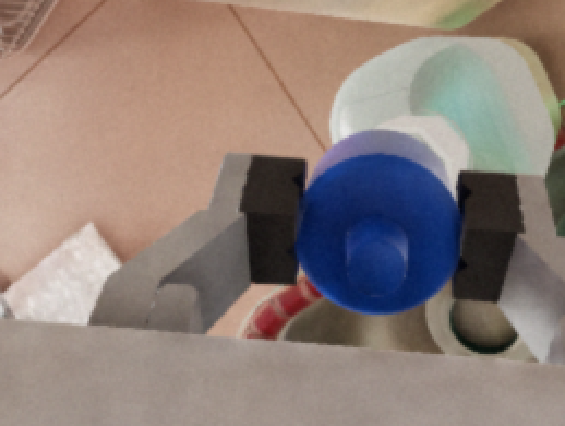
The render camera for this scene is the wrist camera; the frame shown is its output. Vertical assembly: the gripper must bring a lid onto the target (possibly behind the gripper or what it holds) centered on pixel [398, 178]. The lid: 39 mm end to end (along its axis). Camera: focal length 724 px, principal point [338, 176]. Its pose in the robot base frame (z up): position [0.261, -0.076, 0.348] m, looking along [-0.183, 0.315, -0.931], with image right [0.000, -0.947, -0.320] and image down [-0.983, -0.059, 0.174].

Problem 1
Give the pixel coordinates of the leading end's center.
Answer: [379, 199]
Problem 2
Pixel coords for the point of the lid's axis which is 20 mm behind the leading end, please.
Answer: [378, 231]
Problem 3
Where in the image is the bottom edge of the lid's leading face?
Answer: [379, 267]
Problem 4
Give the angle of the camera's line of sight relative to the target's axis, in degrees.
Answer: 17
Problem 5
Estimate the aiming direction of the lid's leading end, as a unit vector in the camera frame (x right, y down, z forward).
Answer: [0.07, -0.25, 0.97]
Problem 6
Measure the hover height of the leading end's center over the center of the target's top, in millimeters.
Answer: 7.0
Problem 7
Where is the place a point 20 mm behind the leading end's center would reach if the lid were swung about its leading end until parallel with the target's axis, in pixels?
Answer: [349, 222]
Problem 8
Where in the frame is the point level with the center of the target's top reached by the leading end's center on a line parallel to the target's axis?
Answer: [388, 192]
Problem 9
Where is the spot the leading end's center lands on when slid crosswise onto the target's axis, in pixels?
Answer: [390, 184]
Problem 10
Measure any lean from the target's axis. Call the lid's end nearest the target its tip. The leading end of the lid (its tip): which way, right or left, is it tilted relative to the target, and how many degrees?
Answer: Left, 15°
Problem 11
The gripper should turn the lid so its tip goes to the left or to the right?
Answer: So the tip goes to the right.
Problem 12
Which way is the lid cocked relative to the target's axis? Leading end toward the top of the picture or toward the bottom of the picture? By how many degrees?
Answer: 4 deg up
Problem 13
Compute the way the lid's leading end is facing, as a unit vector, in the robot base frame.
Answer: [0.07, 0.25, -0.97]
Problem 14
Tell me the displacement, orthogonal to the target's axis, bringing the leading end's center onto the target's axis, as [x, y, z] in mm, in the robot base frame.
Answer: [3.1, -2.1, 0.0]
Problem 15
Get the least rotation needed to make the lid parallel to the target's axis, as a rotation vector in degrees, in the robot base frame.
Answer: [-15, 4, 0]
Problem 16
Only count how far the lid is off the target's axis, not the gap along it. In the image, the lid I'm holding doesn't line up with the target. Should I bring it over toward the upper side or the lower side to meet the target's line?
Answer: upper
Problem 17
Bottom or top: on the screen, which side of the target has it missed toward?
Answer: bottom
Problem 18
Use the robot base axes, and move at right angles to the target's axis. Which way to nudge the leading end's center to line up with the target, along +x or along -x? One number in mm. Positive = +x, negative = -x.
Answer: 3.1
